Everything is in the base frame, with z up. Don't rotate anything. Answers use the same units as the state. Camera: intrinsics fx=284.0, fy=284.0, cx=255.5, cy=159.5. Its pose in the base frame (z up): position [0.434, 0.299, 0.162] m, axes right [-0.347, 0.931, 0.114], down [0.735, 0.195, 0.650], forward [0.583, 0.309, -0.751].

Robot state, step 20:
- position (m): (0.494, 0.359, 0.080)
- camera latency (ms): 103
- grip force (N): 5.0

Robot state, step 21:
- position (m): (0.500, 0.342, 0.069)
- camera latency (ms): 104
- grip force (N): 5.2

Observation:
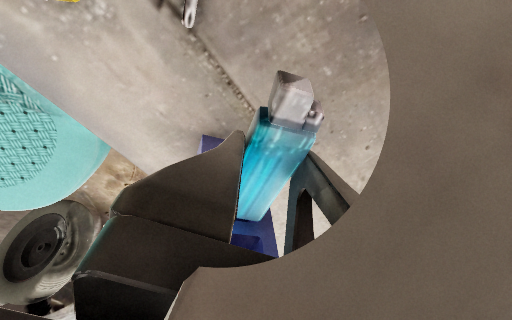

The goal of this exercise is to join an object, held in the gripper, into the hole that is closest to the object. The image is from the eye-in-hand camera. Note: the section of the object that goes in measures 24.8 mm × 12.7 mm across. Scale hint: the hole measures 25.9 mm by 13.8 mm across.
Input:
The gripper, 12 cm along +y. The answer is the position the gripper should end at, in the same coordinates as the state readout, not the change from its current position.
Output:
(0.500, 0.462, 0.069)
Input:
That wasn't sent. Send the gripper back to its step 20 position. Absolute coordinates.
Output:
(0.494, 0.359, 0.080)
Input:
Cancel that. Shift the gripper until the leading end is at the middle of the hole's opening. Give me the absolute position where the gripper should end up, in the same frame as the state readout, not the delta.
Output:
(0.501, 0.341, 0.068)
